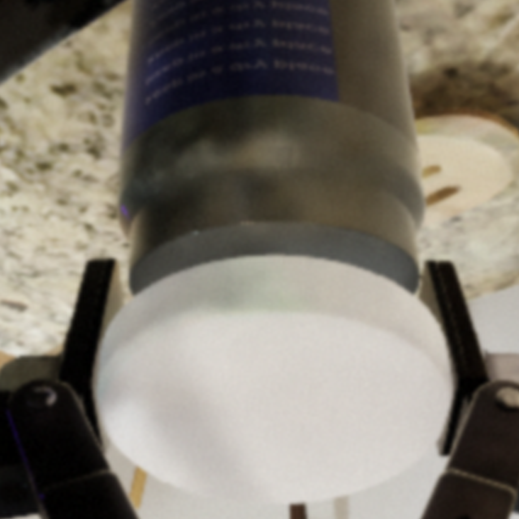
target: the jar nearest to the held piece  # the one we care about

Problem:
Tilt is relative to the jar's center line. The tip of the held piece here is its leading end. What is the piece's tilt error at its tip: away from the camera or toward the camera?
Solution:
The tip is off by 18° away from the camera.
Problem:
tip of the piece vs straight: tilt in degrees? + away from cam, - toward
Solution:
+18°
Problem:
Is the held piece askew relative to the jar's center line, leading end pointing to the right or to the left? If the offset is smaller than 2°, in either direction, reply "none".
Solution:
none
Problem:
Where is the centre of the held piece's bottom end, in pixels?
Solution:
(274, 375)
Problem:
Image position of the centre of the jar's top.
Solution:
(275, 292)
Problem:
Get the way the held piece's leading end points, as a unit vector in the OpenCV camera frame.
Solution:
[-0.03, -0.62, 0.78]
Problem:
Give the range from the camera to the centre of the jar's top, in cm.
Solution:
16.5 cm
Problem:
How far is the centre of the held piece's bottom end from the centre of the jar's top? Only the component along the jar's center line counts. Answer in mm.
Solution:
17 mm
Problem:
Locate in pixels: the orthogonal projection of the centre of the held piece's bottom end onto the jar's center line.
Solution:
(277, 375)
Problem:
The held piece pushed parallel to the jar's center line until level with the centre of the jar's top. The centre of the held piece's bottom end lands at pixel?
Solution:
(272, 292)
